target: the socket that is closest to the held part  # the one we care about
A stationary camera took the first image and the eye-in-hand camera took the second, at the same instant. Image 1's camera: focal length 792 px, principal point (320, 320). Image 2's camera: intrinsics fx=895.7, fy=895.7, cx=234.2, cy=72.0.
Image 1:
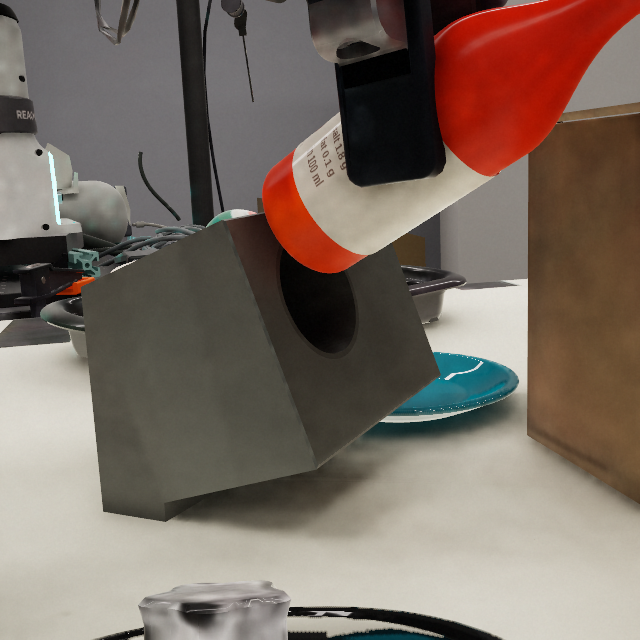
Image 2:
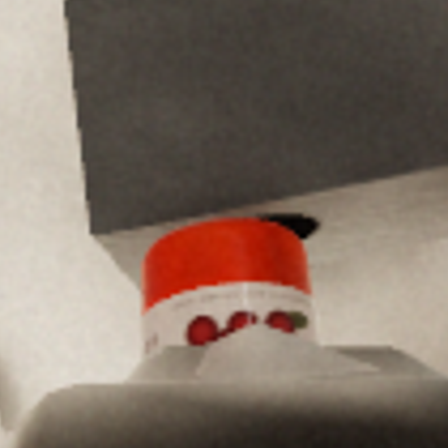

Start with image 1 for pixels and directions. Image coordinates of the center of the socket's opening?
(319, 293)
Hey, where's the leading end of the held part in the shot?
(303, 223)
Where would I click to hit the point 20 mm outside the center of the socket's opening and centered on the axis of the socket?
(379, 271)
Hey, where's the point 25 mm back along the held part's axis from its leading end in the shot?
(370, 175)
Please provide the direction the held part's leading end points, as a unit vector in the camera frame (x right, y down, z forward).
[-0.69, 0.41, 0.60]
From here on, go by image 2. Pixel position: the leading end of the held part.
(222, 247)
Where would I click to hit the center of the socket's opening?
(243, 239)
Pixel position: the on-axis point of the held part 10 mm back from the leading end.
(227, 294)
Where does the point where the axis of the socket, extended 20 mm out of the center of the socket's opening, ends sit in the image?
(260, 329)
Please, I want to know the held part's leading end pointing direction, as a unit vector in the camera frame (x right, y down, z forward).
[-0.10, -0.82, 0.57]
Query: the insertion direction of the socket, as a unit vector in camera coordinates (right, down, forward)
[-0.18, -0.89, 0.42]
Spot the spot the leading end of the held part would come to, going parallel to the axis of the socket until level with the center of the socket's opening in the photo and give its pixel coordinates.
(217, 221)
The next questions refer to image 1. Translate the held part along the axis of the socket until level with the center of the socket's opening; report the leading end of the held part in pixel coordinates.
(287, 230)
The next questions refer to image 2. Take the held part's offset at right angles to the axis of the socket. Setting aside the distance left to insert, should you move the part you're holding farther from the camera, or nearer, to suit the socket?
Farther
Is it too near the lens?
Yes
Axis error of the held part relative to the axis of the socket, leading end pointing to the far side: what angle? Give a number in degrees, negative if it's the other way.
10
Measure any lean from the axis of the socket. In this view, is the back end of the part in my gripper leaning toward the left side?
Yes
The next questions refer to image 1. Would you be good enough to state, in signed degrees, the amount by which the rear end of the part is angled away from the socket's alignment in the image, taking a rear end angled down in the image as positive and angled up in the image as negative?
-10°
